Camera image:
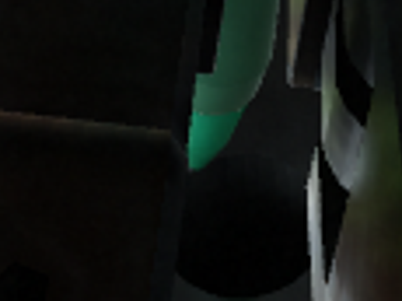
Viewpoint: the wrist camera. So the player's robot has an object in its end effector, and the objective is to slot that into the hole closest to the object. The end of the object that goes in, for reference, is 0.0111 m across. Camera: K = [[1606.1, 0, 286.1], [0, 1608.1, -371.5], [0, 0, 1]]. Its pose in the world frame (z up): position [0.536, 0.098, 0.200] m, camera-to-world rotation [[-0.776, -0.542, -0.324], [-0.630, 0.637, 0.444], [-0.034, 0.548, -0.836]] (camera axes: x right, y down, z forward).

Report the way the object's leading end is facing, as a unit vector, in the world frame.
[-0.52, 0.85, 0.04]
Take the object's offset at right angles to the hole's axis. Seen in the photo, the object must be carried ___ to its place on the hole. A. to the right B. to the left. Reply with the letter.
A
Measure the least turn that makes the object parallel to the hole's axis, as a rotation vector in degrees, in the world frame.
[-2, -2, 9]
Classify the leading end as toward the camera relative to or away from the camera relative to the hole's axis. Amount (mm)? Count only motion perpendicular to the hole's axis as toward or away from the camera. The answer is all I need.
Away, 5.9 mm
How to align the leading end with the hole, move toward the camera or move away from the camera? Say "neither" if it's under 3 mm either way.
Toward
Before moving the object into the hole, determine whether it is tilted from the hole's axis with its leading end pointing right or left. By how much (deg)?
Left, 9 deg
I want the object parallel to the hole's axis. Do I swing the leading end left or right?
Right
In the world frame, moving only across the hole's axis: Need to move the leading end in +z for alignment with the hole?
Yes
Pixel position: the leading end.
x=196, y=162
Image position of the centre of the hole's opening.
x=242, y=223
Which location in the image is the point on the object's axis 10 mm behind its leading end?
x=207, y=93
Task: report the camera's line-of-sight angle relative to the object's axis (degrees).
41 deg
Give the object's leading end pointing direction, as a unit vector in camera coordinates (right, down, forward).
[-0.14, 0.85, 0.51]
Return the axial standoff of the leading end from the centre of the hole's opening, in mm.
2.4 mm
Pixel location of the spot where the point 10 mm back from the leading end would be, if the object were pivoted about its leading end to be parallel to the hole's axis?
x=191, y=95
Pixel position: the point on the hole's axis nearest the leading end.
x=242, y=207
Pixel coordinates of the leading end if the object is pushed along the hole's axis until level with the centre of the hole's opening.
x=197, y=177
